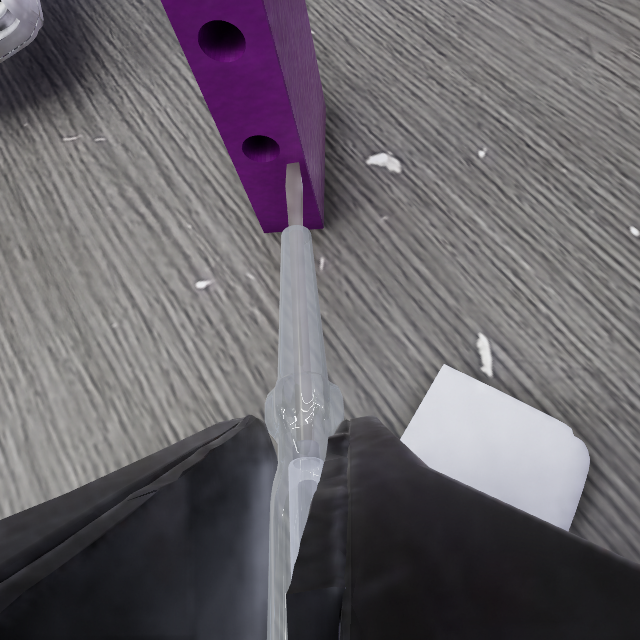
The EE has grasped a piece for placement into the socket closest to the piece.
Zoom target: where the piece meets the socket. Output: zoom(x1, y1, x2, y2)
zoom(170, 100, 340, 270)
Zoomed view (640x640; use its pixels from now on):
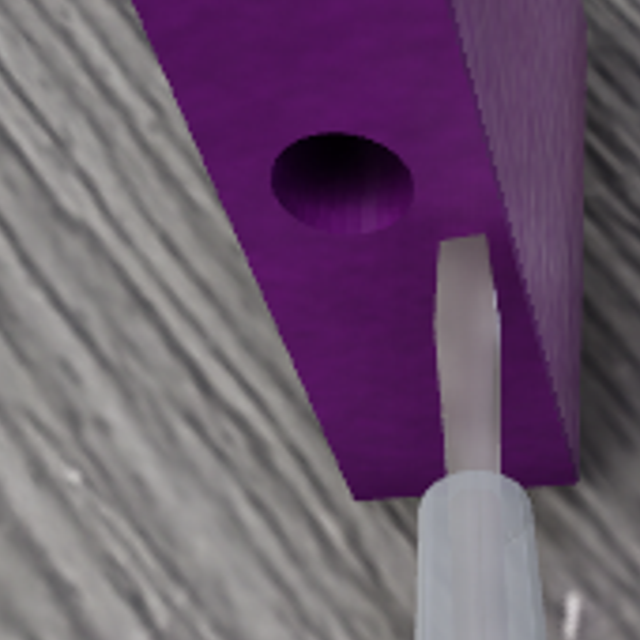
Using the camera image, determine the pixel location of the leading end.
(463, 240)
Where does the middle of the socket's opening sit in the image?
(342, 185)
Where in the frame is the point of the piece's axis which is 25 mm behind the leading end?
(476, 532)
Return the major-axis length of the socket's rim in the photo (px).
144 px
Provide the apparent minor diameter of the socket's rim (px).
100 px
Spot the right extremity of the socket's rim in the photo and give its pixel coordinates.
(414, 192)
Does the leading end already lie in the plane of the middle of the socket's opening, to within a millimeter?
Yes
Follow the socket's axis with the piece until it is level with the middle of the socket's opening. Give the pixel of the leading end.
(463, 229)
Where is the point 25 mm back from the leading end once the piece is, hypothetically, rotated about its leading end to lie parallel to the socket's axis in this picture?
(446, 590)
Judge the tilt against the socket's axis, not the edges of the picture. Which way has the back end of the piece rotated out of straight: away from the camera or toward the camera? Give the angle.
Toward the camera, 12°
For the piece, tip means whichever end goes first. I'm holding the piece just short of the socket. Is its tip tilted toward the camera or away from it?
Away from the camera.
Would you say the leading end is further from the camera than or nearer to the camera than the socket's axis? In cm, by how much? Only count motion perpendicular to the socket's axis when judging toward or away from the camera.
Further, 0.3 cm
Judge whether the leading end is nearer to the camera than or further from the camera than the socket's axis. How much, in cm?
Further, 0.3 cm
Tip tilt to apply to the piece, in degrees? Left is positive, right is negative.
-3°
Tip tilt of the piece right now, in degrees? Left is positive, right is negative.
+3°
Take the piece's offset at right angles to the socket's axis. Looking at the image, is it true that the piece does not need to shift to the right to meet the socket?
Yes
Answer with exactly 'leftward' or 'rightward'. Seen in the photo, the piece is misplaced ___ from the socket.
rightward
